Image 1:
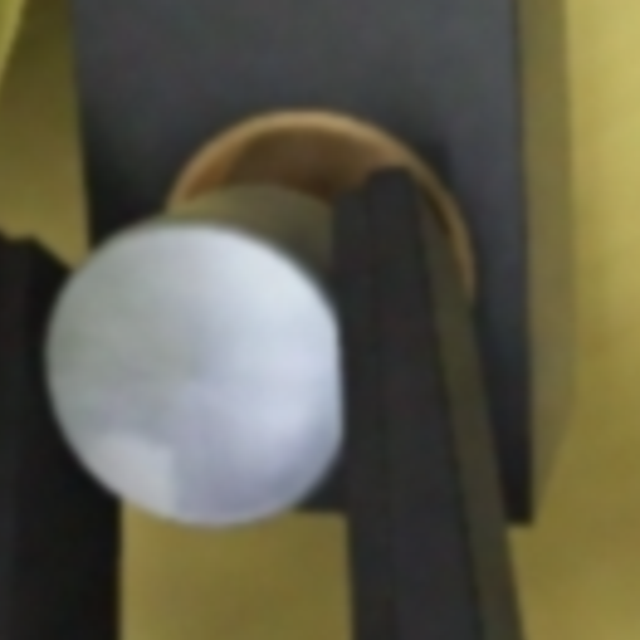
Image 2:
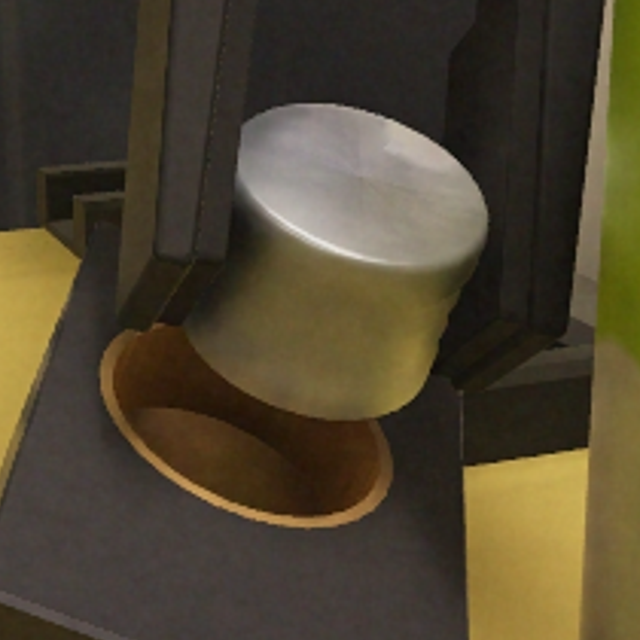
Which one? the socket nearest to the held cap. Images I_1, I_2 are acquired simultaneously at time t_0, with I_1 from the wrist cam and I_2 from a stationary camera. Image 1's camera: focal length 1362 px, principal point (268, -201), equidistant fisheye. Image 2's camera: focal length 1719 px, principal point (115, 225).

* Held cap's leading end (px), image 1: (260, 321)
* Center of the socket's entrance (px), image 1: (311, 271)
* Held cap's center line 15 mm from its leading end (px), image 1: (217, 359)
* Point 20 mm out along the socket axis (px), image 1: (245, 332)
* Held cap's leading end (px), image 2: (301, 336)
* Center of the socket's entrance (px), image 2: (247, 415)
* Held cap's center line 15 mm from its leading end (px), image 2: (340, 231)
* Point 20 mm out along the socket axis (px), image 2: (314, 277)
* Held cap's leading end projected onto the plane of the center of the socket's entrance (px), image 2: (264, 410)
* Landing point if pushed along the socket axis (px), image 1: (295, 288)

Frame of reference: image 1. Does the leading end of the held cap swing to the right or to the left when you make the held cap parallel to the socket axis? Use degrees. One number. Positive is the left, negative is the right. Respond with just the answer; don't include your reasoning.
-5

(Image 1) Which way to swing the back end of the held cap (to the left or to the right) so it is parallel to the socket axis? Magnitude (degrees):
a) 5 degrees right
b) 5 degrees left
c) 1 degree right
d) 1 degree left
b

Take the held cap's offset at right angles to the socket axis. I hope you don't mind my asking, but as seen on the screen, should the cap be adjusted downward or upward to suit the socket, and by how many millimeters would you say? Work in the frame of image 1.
Upward, 2 mm

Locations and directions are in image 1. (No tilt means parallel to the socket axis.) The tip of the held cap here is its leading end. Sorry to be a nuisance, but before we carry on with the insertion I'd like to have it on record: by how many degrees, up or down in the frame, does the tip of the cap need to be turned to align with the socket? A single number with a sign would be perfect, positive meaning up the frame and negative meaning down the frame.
+6°

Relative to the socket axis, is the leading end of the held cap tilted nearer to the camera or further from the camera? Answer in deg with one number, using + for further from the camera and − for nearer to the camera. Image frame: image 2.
7

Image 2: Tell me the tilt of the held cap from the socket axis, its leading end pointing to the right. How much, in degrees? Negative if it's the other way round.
4

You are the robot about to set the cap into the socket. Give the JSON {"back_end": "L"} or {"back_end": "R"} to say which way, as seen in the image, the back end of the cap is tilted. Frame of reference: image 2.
{"back_end": "L"}
